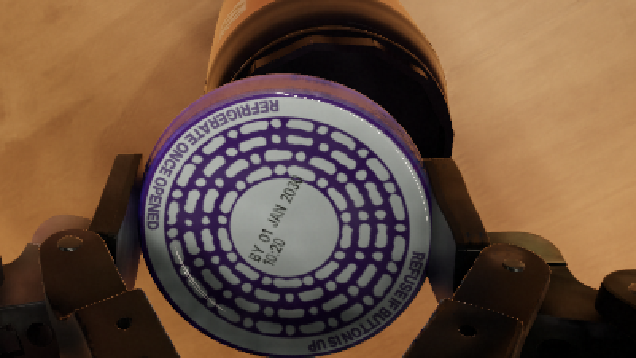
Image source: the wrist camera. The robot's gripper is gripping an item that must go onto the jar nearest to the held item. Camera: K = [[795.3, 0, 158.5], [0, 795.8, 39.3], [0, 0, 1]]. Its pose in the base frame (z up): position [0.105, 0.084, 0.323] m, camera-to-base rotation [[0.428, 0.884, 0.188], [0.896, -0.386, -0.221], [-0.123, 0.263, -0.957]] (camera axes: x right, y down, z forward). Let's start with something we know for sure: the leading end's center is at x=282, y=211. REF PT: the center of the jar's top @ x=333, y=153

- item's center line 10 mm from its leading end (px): x=284, y=232
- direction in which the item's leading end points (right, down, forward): [0.13, -0.25, 0.96]
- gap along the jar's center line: 24 mm
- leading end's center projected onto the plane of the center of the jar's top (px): x=280, y=168
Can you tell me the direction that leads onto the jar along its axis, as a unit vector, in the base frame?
[0.00, 0.00, -1.00]
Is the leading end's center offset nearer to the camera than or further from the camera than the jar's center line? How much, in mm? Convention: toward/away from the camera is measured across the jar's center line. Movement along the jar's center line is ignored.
3 mm further
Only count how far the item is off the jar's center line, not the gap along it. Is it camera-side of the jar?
No.
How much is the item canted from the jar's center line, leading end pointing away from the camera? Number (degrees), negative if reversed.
1
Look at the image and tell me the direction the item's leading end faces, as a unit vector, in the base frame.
[0.02, -0.01, -1.00]
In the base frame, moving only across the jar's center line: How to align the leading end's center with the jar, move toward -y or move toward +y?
+y
